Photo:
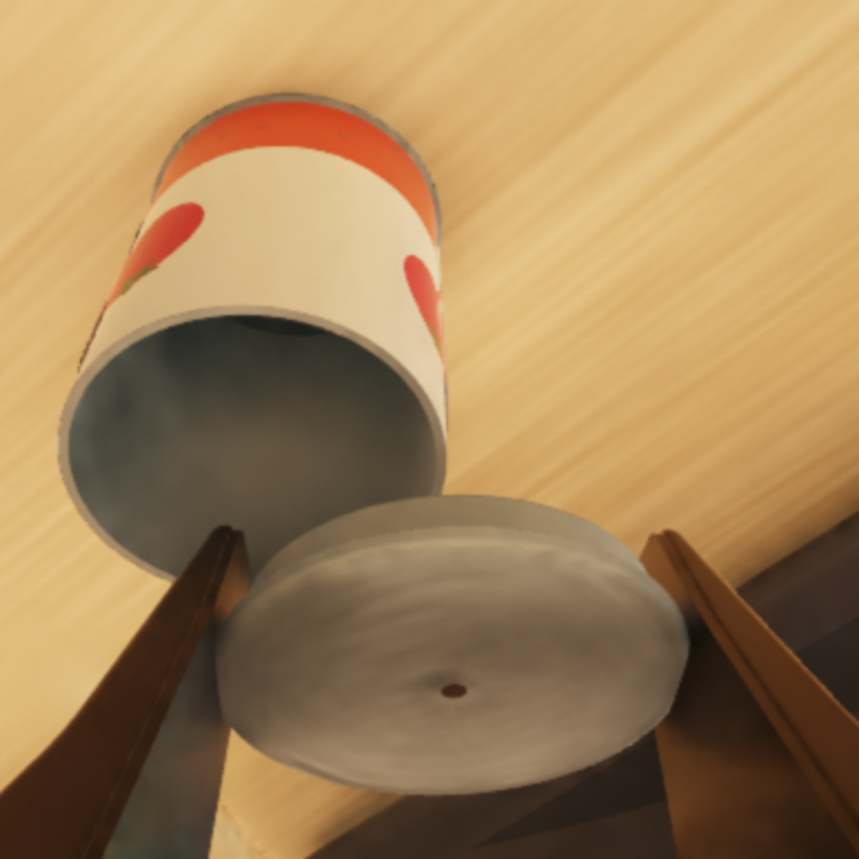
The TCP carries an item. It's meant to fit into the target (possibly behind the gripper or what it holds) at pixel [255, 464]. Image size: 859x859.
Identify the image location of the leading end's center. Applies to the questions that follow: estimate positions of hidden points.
[450, 620]
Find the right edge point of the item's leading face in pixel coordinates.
[649, 624]
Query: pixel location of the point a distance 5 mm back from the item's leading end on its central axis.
[452, 667]
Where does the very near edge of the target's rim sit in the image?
[257, 313]
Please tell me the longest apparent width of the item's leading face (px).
410 px
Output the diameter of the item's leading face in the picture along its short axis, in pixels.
227 px
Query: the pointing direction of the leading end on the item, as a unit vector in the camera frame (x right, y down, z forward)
[-0.05, -0.62, 0.79]
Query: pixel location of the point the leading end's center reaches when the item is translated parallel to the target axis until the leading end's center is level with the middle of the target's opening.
[444, 478]
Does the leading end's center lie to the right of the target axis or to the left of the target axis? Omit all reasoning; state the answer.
Right
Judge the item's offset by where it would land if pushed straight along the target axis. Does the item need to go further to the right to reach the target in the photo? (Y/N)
N
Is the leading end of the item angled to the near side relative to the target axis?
Yes
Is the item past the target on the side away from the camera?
Yes
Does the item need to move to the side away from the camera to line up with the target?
No
